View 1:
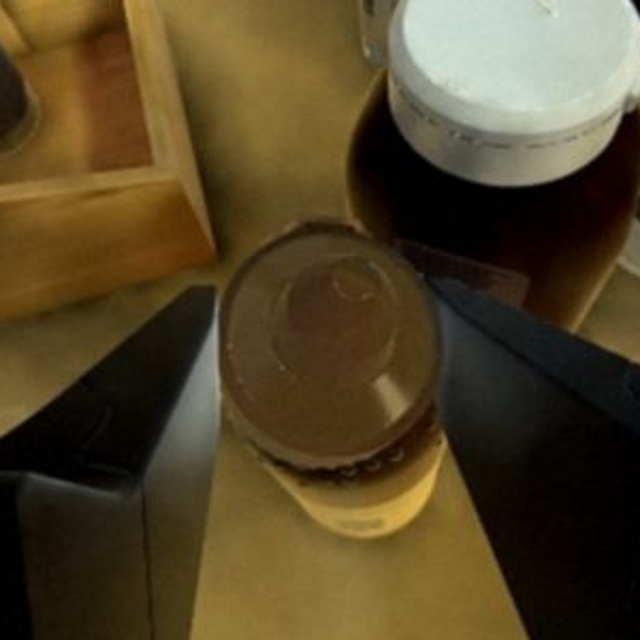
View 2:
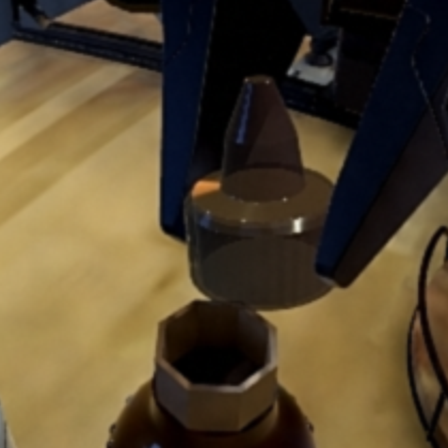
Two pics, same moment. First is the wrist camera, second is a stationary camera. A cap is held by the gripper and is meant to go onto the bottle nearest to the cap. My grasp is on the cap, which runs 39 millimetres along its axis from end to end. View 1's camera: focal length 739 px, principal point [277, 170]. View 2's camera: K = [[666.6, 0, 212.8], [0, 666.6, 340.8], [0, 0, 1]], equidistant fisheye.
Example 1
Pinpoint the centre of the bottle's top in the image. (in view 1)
[319, 276]

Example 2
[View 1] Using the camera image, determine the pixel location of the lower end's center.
[318, 359]

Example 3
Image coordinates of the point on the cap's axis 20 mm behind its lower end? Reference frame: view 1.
[334, 325]

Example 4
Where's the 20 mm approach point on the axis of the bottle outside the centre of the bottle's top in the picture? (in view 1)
[307, 221]

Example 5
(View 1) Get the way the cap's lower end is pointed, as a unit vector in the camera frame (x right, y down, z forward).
[-0.05, 0.44, 0.90]

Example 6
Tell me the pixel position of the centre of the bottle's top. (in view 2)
[216, 343]

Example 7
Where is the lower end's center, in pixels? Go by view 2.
[265, 268]

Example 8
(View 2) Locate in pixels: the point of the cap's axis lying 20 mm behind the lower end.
[262, 176]

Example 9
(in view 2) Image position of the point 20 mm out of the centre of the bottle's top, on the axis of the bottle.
[219, 265]

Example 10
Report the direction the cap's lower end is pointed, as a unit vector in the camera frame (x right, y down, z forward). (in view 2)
[0.07, 0.79, 0.61]

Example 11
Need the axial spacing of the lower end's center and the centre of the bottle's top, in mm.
7.3 mm

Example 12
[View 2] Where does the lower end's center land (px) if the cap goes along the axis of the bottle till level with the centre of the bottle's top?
[263, 294]

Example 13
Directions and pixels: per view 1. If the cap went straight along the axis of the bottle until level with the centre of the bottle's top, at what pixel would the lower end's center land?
[323, 374]

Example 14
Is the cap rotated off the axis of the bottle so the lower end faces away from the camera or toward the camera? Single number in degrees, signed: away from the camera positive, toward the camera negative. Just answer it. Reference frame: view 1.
8

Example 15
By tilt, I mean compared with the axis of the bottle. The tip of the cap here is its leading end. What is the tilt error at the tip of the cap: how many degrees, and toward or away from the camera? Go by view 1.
8° away from the camera

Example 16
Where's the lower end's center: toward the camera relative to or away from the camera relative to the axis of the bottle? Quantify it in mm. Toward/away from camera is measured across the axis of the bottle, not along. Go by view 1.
Toward, 16.2 mm

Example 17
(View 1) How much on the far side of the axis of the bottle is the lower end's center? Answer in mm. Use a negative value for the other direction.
-16.2

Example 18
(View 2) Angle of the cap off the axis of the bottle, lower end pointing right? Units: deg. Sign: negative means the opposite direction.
6
